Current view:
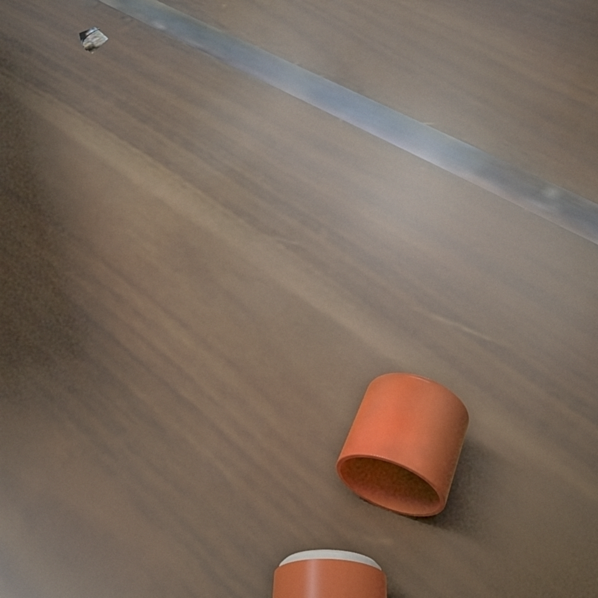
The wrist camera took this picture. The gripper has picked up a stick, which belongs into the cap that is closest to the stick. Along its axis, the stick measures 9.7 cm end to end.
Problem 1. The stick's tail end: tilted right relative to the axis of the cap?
Yes
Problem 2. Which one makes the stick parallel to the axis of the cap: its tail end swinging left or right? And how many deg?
Left, 20°
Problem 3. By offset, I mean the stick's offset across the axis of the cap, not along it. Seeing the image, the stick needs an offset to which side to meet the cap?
The right
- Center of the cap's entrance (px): x=389, y=486
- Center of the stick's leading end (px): x=330, y=564
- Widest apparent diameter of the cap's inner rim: 106 px
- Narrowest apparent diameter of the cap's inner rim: 43 px
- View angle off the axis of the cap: 66°
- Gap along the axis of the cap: 22.6 mm
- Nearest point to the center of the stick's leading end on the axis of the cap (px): x=357, y=576
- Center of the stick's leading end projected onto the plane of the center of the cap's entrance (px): x=363, y=476
